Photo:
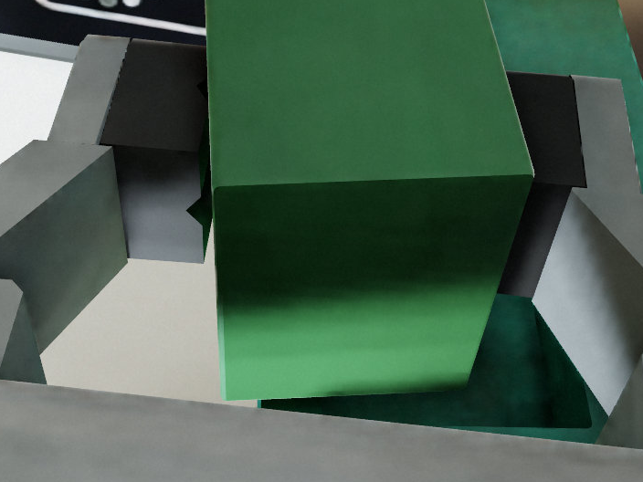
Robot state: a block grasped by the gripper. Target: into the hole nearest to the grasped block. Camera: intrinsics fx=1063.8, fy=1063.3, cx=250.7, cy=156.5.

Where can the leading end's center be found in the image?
[326, 249]
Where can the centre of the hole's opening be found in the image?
[438, 268]
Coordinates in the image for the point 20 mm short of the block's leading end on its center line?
[337, 137]
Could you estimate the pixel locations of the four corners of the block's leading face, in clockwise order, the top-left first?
[210, 131], [412, 124], [466, 392], [220, 403]
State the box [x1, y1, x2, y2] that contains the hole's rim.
[314, 138, 593, 428]
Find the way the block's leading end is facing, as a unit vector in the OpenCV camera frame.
[0.00, 0.65, 0.76]
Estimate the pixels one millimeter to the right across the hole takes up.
8.4
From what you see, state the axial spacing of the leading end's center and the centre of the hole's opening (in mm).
4
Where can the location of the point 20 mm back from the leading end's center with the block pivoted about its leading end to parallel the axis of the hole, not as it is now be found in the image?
[336, 136]
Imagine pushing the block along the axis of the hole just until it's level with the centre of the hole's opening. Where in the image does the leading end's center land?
[324, 270]
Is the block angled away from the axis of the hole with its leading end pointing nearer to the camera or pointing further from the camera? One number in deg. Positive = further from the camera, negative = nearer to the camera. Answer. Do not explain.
1
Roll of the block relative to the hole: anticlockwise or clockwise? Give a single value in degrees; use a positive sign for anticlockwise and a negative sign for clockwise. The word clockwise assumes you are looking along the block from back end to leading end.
4
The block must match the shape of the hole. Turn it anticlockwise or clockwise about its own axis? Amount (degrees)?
4° clockwise
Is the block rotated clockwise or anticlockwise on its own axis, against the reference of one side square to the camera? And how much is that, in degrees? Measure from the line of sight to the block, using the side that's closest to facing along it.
10° anticlockwise
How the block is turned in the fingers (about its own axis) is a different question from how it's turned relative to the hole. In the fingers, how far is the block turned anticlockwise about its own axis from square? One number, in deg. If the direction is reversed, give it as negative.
10
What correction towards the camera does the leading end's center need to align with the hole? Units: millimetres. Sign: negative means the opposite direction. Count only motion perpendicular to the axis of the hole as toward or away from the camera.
-3
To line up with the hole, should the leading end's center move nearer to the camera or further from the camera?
further
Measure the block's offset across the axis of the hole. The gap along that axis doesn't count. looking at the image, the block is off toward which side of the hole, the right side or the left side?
the left side
